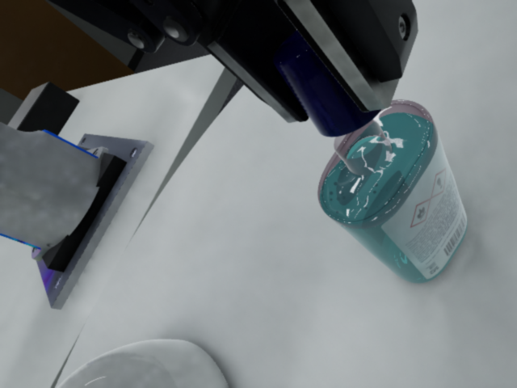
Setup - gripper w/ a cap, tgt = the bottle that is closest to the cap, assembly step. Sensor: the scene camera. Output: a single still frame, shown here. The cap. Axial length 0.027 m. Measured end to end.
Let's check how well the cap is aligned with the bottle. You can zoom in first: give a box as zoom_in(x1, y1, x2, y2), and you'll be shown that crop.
zoom_in(250, 30, 420, 200)
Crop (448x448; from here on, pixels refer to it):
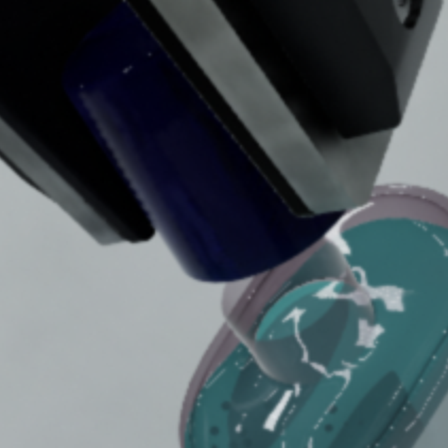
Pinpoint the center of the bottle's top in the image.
[313, 330]
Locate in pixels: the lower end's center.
[263, 217]
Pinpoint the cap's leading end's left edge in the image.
[180, 268]
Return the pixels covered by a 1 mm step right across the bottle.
8.4
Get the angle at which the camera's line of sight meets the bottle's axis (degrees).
38 degrees
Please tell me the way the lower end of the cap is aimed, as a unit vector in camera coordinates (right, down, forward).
[0.57, 0.63, 0.53]
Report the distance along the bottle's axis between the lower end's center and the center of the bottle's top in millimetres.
16 mm
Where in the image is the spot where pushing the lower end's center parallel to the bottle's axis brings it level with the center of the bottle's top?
[309, 289]
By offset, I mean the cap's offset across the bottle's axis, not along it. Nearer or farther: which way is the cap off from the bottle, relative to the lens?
Farther
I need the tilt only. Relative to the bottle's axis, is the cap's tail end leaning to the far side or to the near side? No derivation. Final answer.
Far side
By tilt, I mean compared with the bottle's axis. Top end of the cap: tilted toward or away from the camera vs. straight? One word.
away
